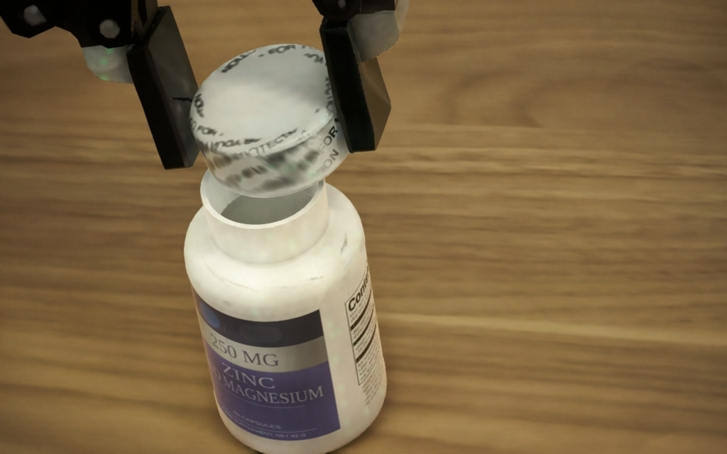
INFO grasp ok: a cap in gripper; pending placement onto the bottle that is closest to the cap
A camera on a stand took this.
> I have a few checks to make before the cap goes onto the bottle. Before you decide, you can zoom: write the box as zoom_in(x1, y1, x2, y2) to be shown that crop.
zoom_in(130, 30, 420, 320)
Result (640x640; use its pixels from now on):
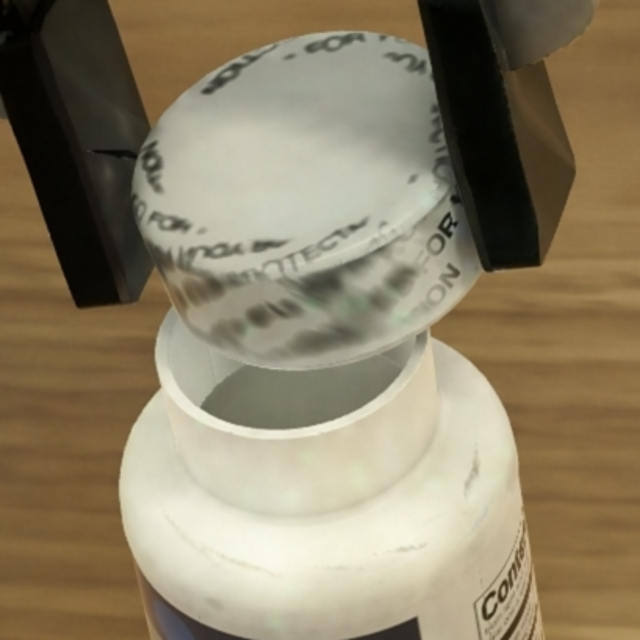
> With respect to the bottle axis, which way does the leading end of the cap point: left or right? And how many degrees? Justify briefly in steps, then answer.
Leading end at (338, 254)
10 mm back along its center line: (313, 191)
If it were straight, that would be at (327, 190)
The difference has a component of 13.3 px left
At about 8.92 px/mm, that's 13.3 / 8.92 = 1.5 mm
Its tail end leans asin(1.5 / 10) = 9° that way, so its leading end points right
Answer: 9° right
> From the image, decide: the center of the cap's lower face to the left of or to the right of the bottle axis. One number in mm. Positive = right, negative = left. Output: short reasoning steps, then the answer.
Leading end at (338, 254), bottle at (291, 338)
Gap along the axis ≈ 4.0 mm
Pushed straight on, it lands at (343, 278)
Its miss has a component of 61.6 px right
Scale that way ≈ 8.83 px/mm
Offset = 61.6 / 8.83 = 7.0 mm
Answer: 7.0
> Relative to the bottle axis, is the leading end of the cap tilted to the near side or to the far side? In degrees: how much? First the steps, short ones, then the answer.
If it were straight, the cap would be seen about 46° from end-on
It's seen about 49° from end-on
Its tail end leans 49 - 46 = 3° to the far side, so its leading end points to the near side
Answer: 3° to the near side
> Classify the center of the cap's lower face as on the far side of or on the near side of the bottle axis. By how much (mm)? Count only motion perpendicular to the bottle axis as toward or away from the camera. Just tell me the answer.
8.1 mm to the far side
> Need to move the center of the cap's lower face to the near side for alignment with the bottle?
yes
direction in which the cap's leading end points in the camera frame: [0.26, 0.69, 0.68]
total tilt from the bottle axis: 9°
